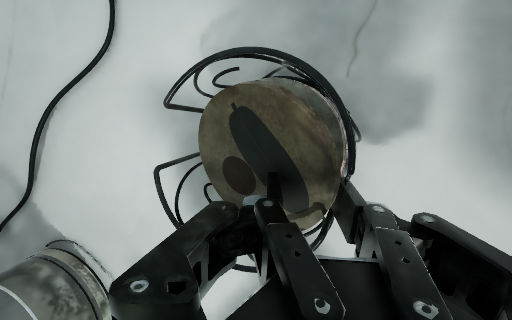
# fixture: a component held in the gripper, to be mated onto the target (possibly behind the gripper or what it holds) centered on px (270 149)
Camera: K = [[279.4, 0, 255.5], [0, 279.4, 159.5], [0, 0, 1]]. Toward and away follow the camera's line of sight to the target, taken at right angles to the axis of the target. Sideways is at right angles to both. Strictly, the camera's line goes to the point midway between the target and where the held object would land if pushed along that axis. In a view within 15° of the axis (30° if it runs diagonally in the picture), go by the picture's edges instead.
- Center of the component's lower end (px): (264,159)
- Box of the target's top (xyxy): [208, 78, 343, 216]
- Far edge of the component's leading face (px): (219,178)
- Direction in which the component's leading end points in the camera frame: [0.56, -0.40, 0.72]
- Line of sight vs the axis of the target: 18.5 degrees
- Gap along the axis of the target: 20.7 mm
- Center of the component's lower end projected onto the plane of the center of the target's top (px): (273,154)
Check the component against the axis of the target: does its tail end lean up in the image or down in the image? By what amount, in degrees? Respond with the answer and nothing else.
Down, 6.4 degrees
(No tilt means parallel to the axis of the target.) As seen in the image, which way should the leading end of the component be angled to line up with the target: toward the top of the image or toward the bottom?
bottom
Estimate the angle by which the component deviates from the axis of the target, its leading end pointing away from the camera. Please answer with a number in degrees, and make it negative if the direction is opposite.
-21.3
